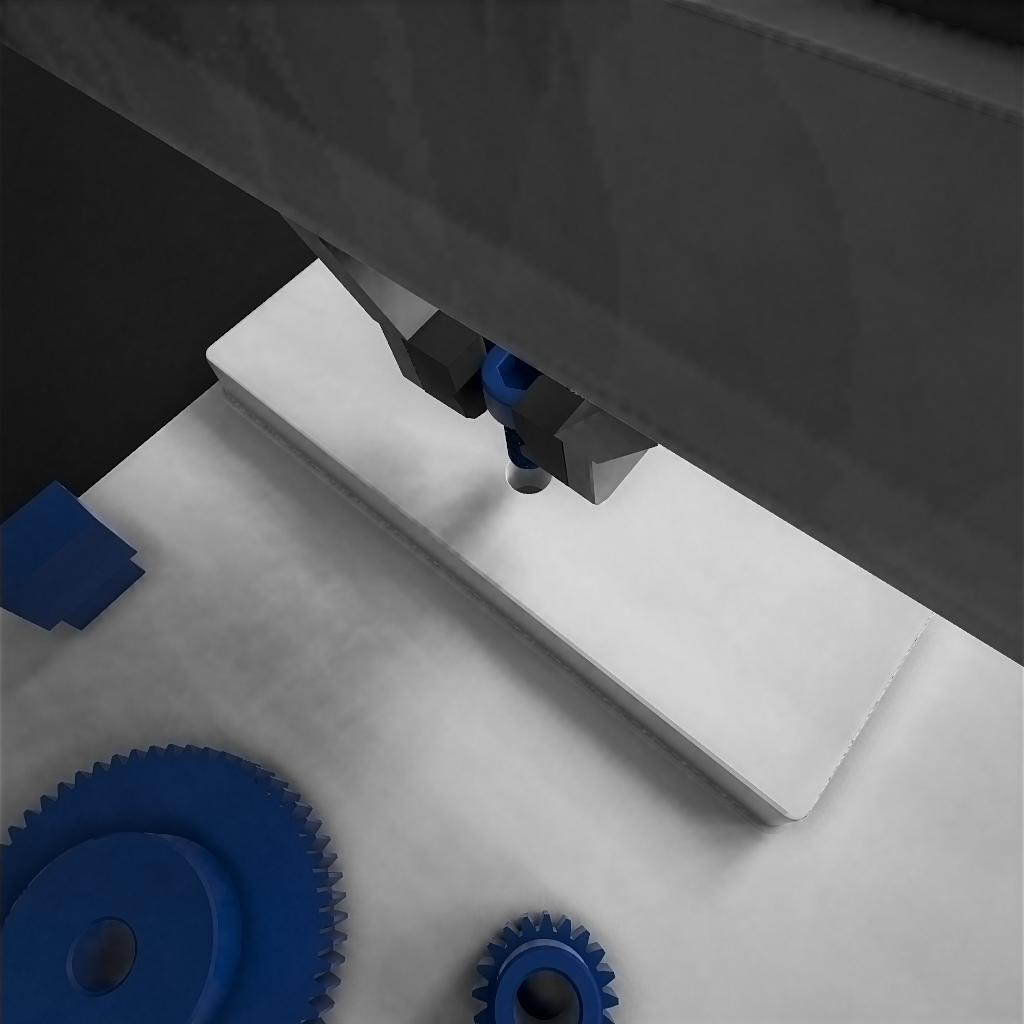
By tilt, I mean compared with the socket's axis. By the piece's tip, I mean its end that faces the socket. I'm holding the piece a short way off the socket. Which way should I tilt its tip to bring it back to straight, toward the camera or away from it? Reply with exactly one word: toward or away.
toward

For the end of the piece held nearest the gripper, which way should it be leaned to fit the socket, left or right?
right
